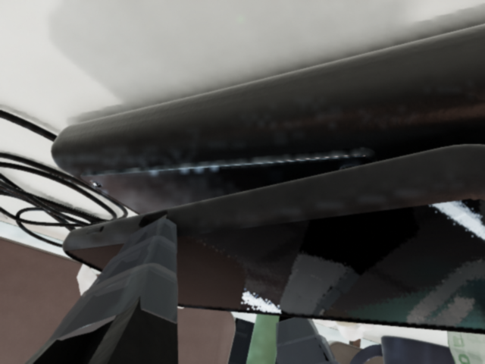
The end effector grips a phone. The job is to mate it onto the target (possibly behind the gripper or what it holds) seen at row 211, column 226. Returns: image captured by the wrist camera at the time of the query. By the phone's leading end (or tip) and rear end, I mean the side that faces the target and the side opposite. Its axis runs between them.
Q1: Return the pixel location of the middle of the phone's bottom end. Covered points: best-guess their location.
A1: (247, 256)
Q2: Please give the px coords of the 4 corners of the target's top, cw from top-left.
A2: (76, 176), (375, 153), (397, 251), (170, 232)
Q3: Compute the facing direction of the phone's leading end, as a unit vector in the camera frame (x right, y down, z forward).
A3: [0.23, -0.79, 0.57]
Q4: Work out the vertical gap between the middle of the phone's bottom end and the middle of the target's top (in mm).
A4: 15.0
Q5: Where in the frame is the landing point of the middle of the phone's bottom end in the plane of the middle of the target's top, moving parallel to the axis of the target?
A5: (255, 221)
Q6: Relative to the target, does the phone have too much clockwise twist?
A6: No.
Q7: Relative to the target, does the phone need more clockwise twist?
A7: Yes.
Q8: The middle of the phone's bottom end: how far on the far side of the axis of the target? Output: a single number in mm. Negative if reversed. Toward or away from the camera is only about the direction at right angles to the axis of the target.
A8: +2.6
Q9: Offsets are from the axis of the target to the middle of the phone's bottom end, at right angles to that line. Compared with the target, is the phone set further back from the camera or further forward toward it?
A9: Further back
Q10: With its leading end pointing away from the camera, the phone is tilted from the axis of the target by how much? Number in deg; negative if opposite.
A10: +8
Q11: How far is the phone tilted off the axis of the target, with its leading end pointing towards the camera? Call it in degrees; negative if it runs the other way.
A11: -8
